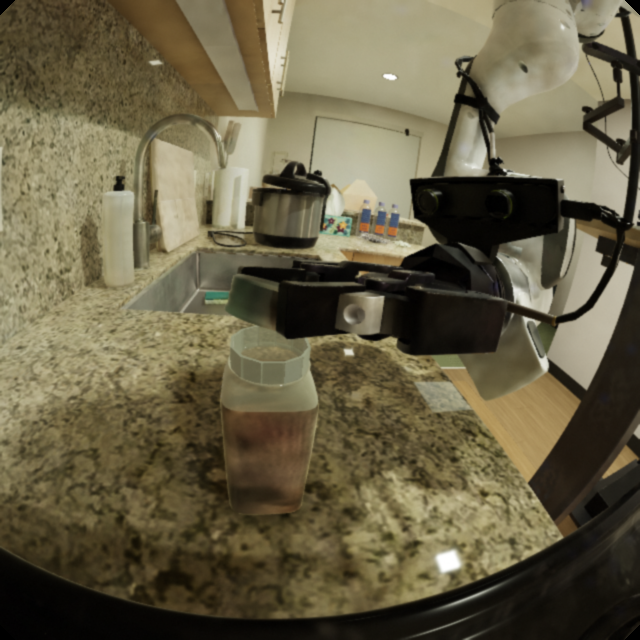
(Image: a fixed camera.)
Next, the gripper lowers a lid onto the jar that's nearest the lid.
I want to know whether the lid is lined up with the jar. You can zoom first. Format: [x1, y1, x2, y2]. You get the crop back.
[200, 260, 370, 430]
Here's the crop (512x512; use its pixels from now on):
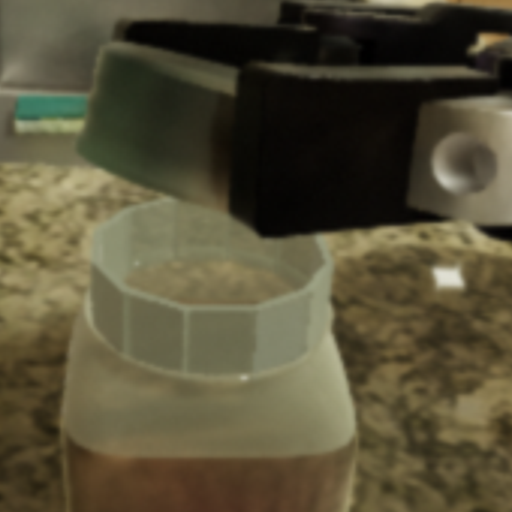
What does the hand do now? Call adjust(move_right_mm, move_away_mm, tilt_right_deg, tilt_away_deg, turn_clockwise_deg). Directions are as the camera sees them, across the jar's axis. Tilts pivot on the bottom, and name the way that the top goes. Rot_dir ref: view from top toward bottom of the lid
adjust(-0.1, 0.2, -12, -14, 0)
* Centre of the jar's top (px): (211,247)
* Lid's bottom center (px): (215,180)
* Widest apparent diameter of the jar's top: 242 px
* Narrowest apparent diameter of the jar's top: 115 px
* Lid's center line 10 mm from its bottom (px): (232,118)
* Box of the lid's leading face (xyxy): [73, 138, 355, 229]
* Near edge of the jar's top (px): (208,312)
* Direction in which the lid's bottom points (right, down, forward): [-0.28, 0.95, 0.13]
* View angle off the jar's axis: 62.0°
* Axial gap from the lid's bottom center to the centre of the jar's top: 11.7 mm
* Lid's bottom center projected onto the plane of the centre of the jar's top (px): (211,248)
